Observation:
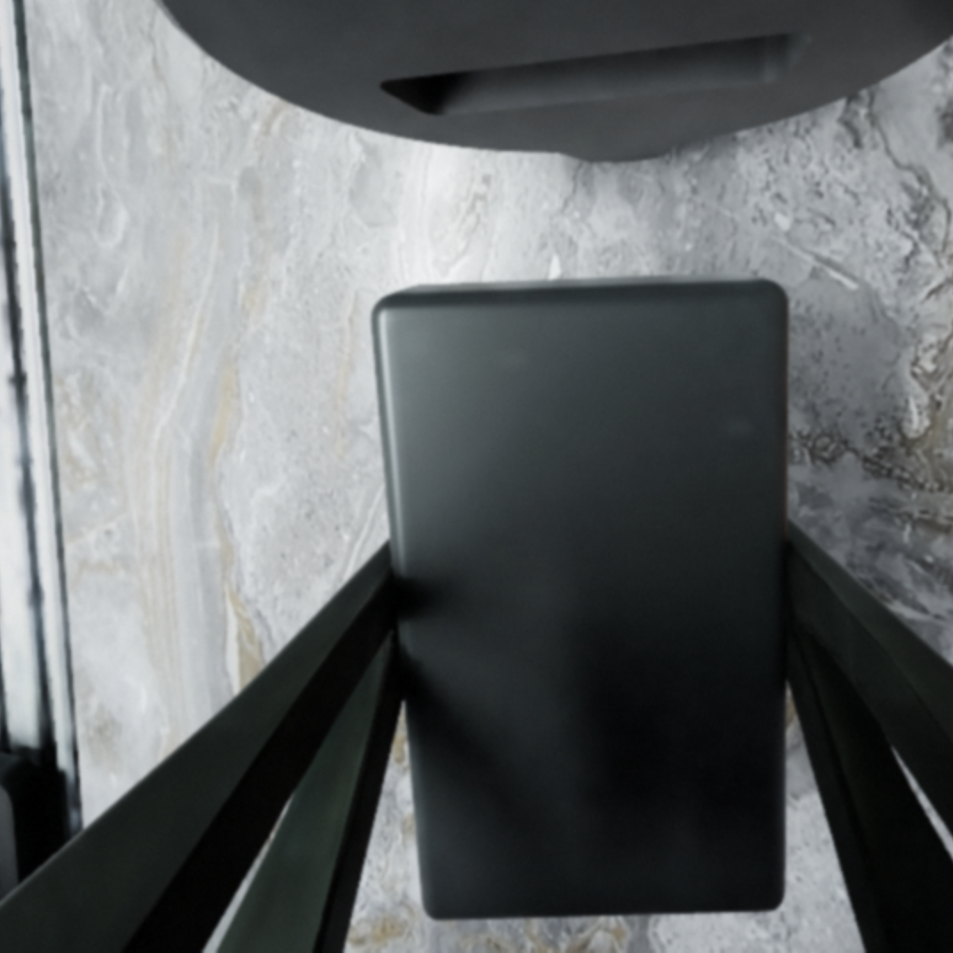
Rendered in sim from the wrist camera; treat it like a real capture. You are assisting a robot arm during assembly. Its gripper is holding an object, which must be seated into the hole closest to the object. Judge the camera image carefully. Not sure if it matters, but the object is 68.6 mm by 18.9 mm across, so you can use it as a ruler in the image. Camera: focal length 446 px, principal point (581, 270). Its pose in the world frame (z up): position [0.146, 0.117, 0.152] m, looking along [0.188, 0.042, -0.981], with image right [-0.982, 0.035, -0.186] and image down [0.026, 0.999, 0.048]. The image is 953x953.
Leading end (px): (578, 281)
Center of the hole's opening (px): (584, 82)
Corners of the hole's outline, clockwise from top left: (368, 82), (819, 29), (782, 82), (430, 116)
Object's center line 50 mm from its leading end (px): (589, 545)
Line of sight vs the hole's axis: 70 degrees
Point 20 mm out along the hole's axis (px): (588, 197)
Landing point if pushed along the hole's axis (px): (571, 82)
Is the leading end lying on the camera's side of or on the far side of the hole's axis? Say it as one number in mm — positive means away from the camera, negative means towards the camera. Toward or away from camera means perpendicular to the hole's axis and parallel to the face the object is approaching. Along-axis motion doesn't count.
-0.1
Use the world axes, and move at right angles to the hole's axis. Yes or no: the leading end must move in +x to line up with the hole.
No
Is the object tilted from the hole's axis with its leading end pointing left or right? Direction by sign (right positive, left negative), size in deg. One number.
0
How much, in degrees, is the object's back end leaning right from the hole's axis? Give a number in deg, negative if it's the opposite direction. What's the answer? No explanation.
0
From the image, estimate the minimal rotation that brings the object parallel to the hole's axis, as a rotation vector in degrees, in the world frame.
[3, 0, 0]
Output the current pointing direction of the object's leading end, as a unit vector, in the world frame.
[-0.01, -1.00, 0.06]
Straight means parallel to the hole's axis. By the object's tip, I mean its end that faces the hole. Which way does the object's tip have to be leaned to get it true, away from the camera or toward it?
Away
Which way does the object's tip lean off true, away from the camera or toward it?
Toward
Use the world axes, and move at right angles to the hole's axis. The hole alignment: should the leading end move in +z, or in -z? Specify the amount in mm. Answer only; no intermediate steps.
-z, 0.5 mm
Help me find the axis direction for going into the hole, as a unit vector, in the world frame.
[0.00, -1.00, 0.00]
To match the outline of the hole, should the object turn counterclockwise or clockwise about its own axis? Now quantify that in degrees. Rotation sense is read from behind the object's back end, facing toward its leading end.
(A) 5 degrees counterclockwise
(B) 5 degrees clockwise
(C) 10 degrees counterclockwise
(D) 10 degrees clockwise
C
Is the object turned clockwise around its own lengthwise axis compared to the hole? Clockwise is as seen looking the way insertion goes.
Yes
